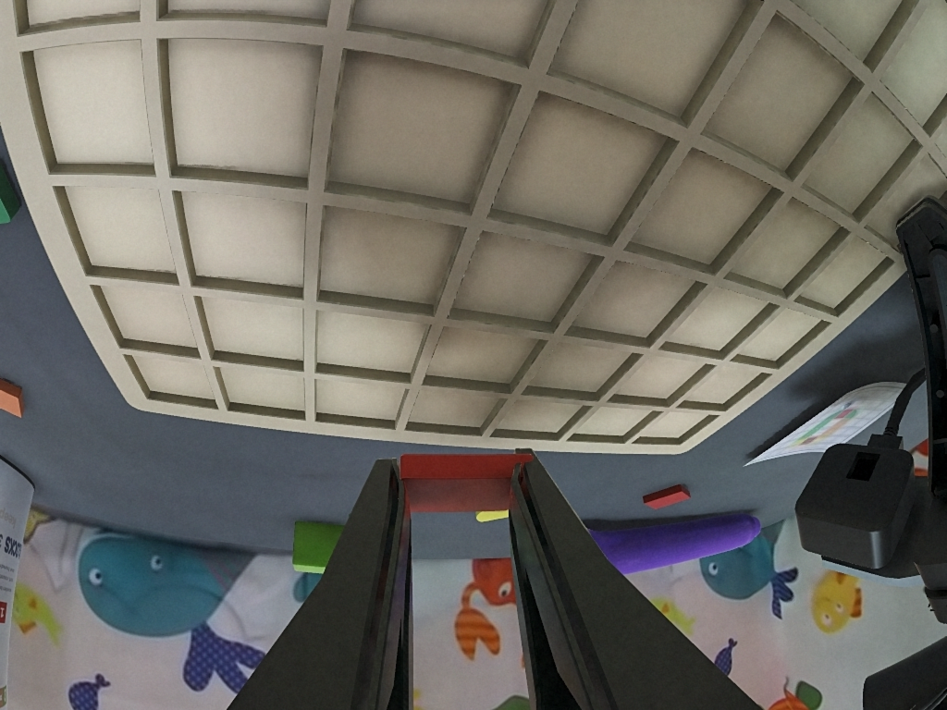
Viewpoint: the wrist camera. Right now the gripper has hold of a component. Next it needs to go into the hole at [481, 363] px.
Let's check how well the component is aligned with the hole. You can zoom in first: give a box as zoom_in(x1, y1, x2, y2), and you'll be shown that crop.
zoom_in(290, 250, 690, 650)
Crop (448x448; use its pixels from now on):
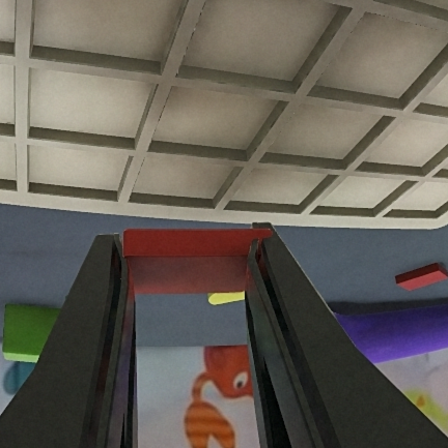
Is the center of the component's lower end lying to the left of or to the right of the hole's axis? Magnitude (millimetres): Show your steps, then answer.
Leading end at (190, 252), hole at (214, 128)
Gap along the axis ≈ 33.7 mm
Pushed straight in, it lands at (183, 106)
Its miss has a component of 29.6 px to the left
Scale that way ≈ 4.42 px/mm
Offset = 29.6 / 4.42 = 6.7 mm
Final answer: 6.7 mm left
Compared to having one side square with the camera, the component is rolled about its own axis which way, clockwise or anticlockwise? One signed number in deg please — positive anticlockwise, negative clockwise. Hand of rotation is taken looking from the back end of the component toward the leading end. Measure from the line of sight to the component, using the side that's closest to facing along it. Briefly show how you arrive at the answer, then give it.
Across its leading end, its midline runs from (122, 252) to (255, 251)
Square to the camera, that would run from (123, 255) to (257, 248)
So it's rolled about 8° clockwise
Final answer: -8
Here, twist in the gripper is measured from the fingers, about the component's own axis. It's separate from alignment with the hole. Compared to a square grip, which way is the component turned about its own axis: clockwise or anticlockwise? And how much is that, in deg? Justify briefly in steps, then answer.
Across its leading end, its midline runs from (122, 252) to (255, 251)
Square in the fingers, that would run from (122, 254) to (257, 248)
So it's rolled about 7° clockwise
Final answer: 7 deg clockwise
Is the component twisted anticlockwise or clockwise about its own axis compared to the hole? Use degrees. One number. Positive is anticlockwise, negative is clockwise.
8
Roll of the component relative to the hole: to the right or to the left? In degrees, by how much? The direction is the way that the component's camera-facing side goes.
8 deg left
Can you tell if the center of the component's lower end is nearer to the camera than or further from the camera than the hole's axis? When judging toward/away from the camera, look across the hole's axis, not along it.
nearer
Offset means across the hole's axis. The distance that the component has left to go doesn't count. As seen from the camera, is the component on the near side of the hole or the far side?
near
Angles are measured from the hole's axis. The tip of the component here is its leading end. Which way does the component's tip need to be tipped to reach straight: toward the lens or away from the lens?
Away from the lens, by 2°.
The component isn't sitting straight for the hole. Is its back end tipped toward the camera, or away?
Away
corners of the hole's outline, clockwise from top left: (172, 86), (288, 102), (247, 161), (147, 151)
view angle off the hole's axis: 57 deg
